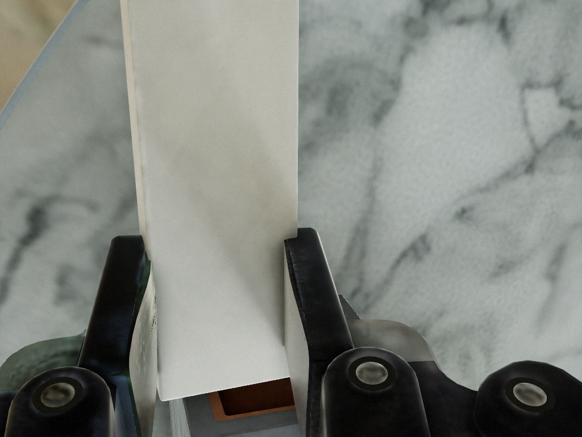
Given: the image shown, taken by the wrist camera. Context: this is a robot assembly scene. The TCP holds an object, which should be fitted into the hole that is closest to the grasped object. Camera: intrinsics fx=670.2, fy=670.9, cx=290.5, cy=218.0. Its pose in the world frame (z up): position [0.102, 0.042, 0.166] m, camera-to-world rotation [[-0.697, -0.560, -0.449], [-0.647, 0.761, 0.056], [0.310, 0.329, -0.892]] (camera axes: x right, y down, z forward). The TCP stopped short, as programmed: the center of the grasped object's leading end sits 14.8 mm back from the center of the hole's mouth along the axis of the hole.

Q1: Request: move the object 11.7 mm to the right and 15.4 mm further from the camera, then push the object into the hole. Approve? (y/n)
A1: No. Roll the object 3° clockwise, as seen from its tail end. Then make that move, and guide it straight in.

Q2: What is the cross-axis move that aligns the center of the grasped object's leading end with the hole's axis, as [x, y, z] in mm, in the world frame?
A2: [-11.3, -10.2, -11.9]

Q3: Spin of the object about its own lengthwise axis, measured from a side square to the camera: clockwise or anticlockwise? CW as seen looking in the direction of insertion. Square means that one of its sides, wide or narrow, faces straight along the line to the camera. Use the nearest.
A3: Anticlockwise

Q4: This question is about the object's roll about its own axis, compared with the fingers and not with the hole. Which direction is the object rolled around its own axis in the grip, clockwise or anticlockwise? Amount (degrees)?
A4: Anticlockwise, 12°

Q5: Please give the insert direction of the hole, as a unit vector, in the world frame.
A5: [-0.67, 0.74, 0.00]
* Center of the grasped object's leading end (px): [223, 371]
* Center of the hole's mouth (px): [278, 388]
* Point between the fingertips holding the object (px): [220, 274]
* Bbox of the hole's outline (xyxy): [214, 363, 345, 416]
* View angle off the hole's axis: 56°
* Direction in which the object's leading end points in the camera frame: [0.00, 0.93, 0.36]
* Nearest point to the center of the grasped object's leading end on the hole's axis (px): [279, 331]
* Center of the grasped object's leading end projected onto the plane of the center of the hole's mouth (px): [224, 433]
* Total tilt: 1°
